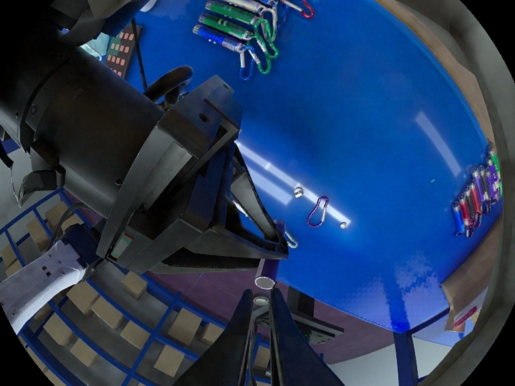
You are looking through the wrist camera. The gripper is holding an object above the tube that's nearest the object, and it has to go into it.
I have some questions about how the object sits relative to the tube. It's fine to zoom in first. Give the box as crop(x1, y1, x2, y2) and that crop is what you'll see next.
crop(220, 230, 320, 330)
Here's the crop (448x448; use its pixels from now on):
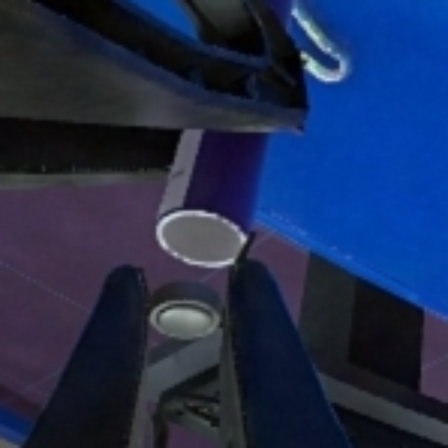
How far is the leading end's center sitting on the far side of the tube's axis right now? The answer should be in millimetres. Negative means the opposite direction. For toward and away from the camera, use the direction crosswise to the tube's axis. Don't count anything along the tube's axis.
-2.3
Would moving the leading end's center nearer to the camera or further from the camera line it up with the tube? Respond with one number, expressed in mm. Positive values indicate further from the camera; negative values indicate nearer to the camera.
2.3
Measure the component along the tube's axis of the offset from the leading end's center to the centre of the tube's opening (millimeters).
11.5
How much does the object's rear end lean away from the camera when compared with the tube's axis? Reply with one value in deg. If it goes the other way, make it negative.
-6.1
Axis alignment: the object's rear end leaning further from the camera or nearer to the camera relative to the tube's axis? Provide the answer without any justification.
Nearer
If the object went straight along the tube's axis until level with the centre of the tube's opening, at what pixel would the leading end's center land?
(204, 229)
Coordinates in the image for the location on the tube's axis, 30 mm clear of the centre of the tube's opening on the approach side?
(145, 437)
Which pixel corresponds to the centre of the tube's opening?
(201, 239)
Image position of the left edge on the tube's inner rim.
(162, 229)
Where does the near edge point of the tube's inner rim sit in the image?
(208, 216)
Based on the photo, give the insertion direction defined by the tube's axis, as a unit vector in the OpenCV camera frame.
[0.23, -0.44, 0.87]
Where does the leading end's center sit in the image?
(185, 300)
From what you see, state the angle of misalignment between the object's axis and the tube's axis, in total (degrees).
11.8
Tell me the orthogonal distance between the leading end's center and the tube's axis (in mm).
2.3
